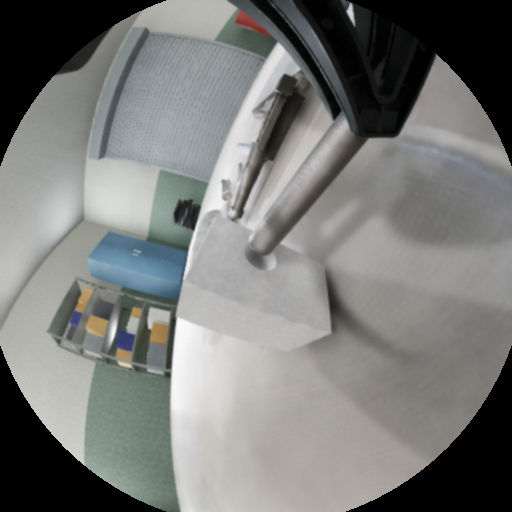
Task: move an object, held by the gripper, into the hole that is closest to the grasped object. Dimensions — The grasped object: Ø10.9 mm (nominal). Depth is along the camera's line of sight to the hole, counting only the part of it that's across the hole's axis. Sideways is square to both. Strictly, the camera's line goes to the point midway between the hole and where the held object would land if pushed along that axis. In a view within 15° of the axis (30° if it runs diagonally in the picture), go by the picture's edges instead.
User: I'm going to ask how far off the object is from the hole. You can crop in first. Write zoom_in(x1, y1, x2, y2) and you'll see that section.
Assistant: zoom_in(180, 180, 330, 330)
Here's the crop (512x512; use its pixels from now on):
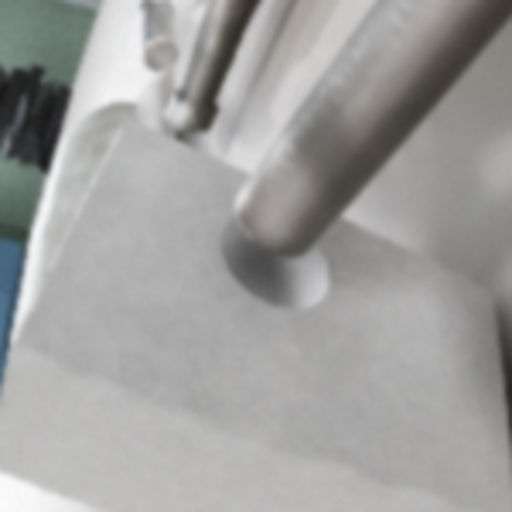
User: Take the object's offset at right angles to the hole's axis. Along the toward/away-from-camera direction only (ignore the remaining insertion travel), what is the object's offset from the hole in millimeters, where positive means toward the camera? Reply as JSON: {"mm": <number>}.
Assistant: {"mm": 1.7}
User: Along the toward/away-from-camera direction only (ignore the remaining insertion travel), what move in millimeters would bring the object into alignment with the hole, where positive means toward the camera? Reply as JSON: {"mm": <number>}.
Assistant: {"mm": -1.7}
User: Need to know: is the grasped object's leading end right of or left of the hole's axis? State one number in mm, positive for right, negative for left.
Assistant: -2.8
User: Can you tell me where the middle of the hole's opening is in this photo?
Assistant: (276, 258)
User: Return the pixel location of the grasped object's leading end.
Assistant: (273, 224)
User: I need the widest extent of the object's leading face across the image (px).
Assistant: 91 px
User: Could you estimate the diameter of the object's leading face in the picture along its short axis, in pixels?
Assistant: 56 px
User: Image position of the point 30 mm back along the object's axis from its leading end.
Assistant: (426, 28)
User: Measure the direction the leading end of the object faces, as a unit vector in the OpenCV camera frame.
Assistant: [-0.47, 0.59, 0.66]
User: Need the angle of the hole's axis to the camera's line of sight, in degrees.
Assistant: 48°
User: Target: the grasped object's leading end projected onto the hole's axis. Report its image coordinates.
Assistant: (297, 230)
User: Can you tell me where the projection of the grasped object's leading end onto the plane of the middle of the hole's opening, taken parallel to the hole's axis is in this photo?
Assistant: (253, 252)
